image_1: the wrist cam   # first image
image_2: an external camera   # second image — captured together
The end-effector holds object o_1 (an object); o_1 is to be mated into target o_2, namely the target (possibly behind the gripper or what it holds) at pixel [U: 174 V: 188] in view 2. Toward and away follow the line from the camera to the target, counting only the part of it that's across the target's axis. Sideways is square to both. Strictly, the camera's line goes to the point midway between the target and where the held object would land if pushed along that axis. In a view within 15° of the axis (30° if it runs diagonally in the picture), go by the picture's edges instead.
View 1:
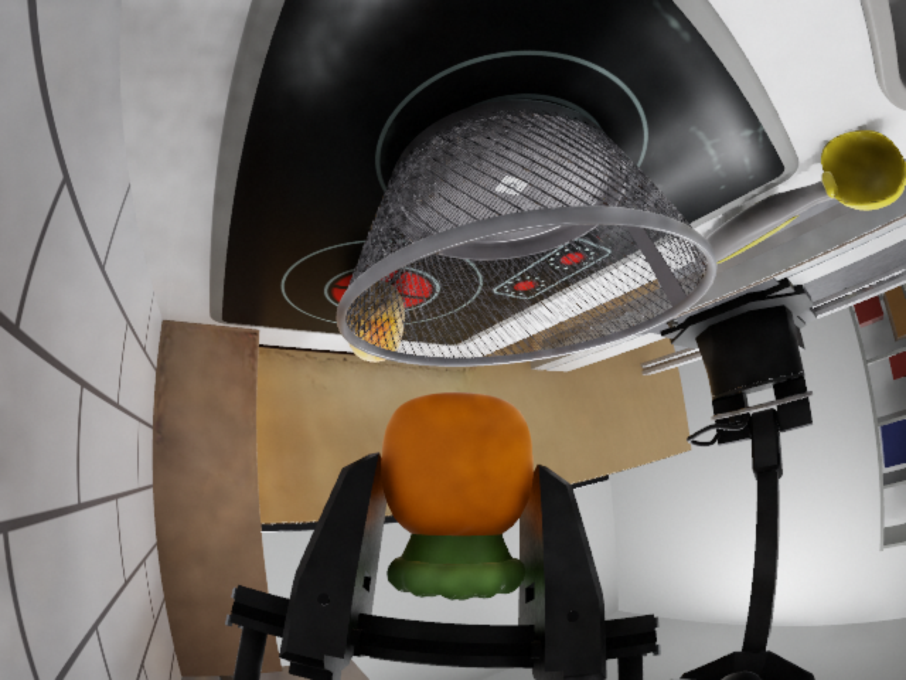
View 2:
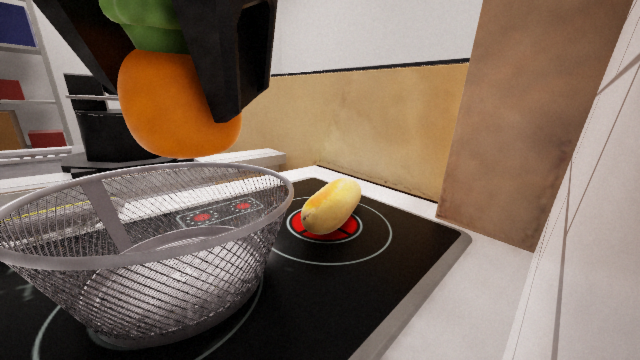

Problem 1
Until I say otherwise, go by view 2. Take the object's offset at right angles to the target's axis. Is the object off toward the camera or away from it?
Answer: toward

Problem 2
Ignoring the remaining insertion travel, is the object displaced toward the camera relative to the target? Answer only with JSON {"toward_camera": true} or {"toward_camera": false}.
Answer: {"toward_camera": true}

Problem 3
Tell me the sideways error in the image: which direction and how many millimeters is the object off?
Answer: Right, 10.4 mm

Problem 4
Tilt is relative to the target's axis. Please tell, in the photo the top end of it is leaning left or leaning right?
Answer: left

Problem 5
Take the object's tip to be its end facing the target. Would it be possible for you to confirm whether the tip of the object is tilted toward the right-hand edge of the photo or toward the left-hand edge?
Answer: It is tilted toward the right-hand edge.

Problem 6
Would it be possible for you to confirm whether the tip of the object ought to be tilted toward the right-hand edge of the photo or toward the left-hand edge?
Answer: It ought to be tilted toward the left-hand edge.

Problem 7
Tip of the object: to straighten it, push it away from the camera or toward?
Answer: Toward
